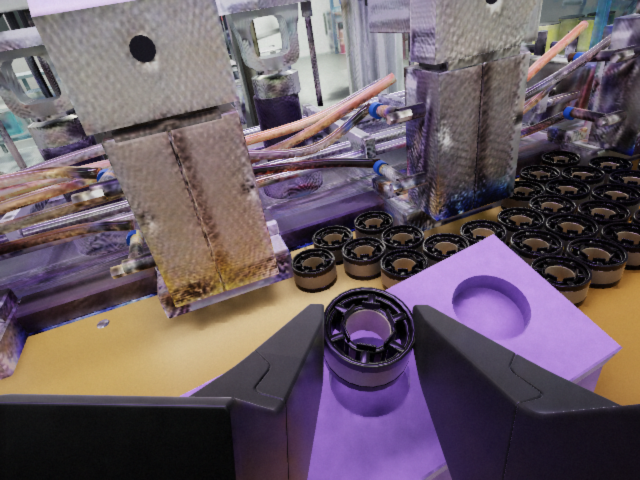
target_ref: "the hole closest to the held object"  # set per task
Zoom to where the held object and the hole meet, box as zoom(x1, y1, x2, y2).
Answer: zoom(260, 220, 470, 430)
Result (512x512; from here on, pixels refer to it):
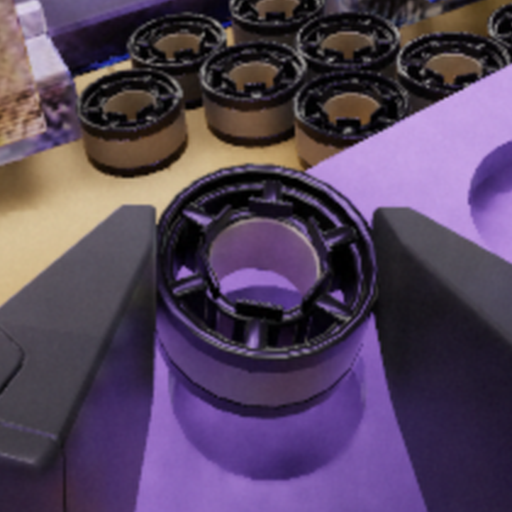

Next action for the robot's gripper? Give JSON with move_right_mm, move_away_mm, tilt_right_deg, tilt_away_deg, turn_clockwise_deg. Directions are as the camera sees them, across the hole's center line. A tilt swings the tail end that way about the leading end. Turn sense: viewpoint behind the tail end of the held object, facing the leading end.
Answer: {"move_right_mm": 1.0, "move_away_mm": -0.5, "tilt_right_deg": -5, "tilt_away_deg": -5, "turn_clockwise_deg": 0}
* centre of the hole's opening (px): (266, 376)
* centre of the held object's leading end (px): (256, 316)
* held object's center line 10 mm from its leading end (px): (262, 271)
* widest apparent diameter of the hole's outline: 203 px
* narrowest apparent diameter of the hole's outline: 193 px
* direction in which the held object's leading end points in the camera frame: [0.01, 0.71, 0.71]
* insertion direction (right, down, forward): [0.11, 0.64, 0.76]

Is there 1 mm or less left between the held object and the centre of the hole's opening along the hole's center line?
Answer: no
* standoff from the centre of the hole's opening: 18 mm
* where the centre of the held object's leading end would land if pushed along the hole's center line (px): (258, 373)
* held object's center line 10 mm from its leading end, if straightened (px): (254, 278)
